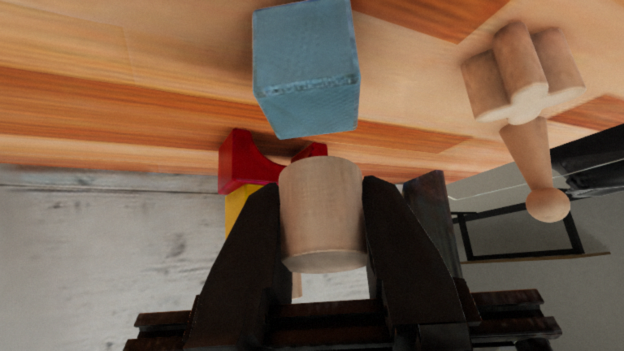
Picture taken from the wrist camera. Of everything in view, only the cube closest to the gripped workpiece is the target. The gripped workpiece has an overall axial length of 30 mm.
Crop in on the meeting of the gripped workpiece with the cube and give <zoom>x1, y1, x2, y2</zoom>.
<zoom>200, 40, 460, 300</zoom>
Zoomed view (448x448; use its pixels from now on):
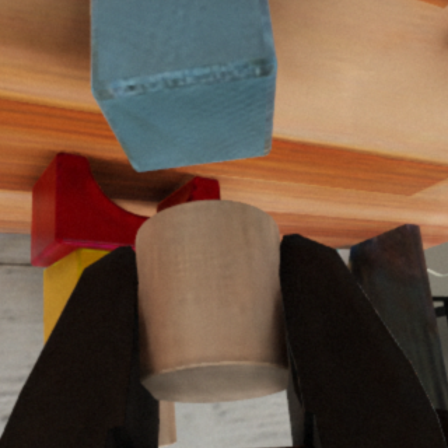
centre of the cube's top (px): (193, 131)
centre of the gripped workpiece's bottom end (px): (207, 237)
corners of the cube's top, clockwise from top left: (86, 95), (278, 67), (273, 157), (134, 175)
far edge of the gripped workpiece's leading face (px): (209, 268)
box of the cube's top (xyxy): [86, 67, 278, 175]
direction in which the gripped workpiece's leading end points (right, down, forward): [-0.05, -0.87, 0.49]
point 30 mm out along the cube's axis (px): (208, 297)
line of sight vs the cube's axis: 61.0°
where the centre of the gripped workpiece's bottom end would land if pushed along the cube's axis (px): (201, 173)
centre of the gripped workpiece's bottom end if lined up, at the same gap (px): (200, 205)
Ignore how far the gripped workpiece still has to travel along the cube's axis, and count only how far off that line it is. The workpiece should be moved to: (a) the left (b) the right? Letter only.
a
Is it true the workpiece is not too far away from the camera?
No
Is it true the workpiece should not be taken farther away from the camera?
Yes
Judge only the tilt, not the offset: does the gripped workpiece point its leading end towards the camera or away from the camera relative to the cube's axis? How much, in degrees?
away, 12.2°
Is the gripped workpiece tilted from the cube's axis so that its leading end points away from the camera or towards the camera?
away
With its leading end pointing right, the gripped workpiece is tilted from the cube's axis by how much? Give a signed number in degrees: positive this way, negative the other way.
1.0
